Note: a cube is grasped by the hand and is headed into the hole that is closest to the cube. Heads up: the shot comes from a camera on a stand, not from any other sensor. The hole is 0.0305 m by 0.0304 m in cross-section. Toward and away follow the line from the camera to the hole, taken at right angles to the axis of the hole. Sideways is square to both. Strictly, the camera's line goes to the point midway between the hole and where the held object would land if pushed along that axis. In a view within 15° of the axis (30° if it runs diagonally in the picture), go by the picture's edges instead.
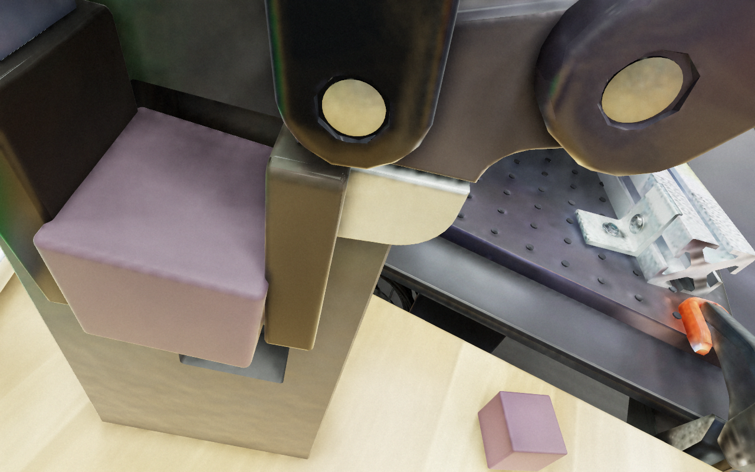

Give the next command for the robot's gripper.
Tilt the cube's rear end 3° left and 6° closer to the camera, pivoting on its leading end. Turn it 5° counterclockwise, as seen from its rear end. Then guide it straight in.
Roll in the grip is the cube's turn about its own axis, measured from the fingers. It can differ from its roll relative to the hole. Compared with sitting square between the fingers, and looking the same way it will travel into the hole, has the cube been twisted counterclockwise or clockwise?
clockwise
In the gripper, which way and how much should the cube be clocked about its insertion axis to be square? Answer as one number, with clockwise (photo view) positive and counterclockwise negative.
-6°
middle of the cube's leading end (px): (224, 186)
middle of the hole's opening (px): (230, 182)
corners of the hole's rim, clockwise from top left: (126, 77), (328, 130), (305, 257), (153, 222)
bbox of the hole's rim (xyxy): [126, 77, 328, 257]
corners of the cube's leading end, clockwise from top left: (137, 102), (310, 156), (287, 247), (155, 211)
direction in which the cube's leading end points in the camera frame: [0.11, -0.77, 0.63]
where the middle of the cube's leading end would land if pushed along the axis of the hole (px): (228, 180)
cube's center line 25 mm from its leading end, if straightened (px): (156, 304)
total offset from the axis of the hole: 0.5 mm
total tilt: 7°
